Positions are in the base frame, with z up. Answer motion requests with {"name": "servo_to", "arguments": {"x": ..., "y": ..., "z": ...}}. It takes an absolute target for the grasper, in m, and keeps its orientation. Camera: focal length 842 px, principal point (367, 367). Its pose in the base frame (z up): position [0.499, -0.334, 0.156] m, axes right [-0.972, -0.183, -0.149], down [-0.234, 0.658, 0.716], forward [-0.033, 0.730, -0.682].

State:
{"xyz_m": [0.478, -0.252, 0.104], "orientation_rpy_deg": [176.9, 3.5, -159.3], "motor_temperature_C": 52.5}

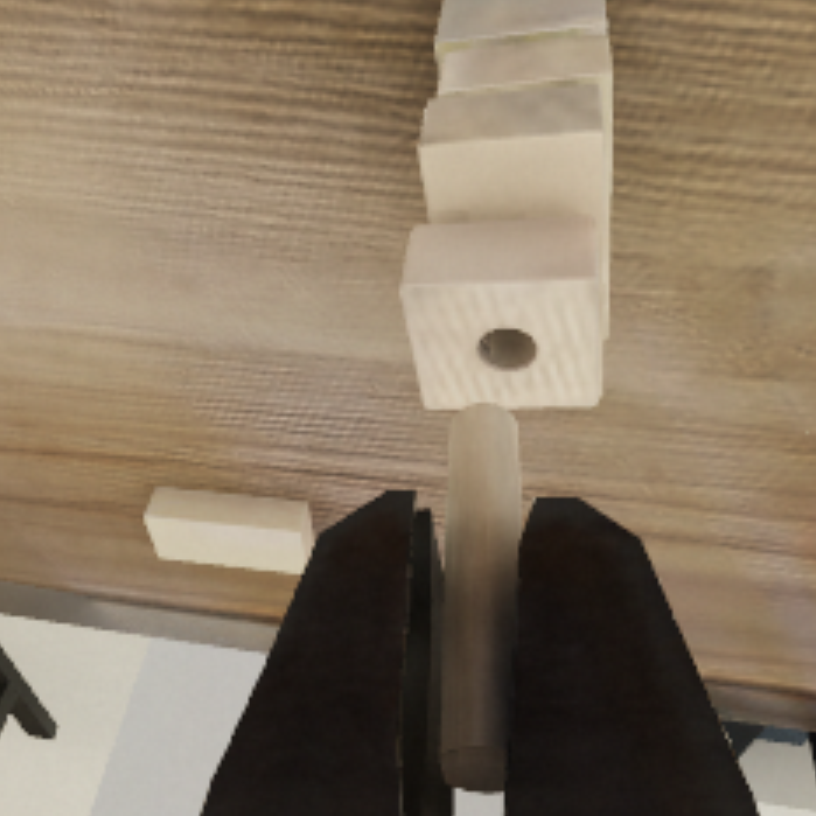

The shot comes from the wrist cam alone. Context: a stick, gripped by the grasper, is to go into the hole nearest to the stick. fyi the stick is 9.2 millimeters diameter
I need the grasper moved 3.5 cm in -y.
{"name": "servo_to", "arguments": {"x": 0.478, "y": -0.287, "z": 0.104}}
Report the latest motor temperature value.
52.5 C
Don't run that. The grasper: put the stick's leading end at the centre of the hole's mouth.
{"name": "servo_to", "arguments": {"x": 0.473, "y": -0.244, "z": 0.080}}
